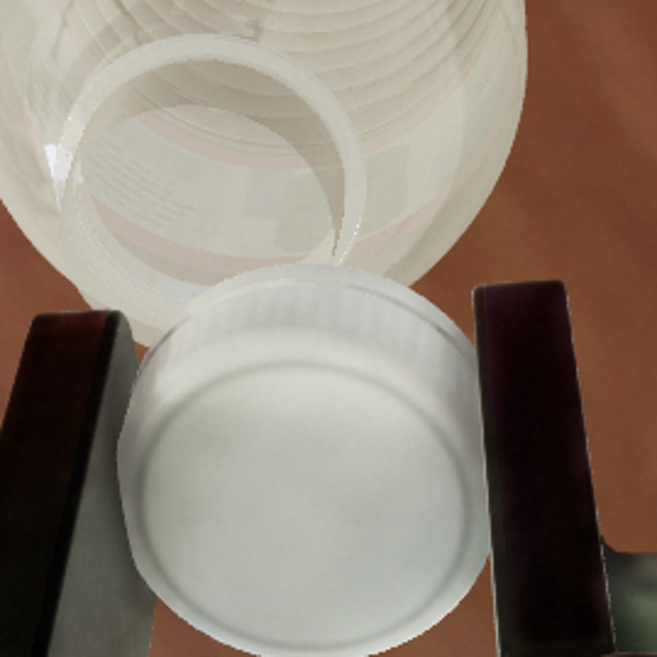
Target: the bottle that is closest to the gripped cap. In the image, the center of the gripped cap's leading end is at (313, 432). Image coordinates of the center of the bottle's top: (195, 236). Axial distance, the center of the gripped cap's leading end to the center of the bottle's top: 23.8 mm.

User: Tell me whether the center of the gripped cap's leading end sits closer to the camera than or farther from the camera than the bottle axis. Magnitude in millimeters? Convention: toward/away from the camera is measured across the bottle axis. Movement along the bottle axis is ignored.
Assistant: 3.2 mm farther
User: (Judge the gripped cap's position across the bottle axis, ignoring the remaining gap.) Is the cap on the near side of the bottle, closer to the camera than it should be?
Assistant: No
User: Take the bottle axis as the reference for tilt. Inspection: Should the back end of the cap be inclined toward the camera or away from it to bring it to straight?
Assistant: The back end should be inclined 2.1° away from the camera.
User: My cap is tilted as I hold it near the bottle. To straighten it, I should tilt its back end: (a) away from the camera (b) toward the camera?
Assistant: a
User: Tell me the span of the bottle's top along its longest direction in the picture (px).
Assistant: 280
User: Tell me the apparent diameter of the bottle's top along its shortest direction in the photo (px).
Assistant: 251
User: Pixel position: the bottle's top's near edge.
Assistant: (217, 106)
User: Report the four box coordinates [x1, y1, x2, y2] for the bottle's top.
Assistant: [58, 104, 334, 359]
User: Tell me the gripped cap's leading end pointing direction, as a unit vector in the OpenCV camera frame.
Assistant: [0.11, -0.43, 0.90]
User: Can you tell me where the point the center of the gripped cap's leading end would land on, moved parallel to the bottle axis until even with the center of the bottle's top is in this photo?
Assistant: (329, 295)
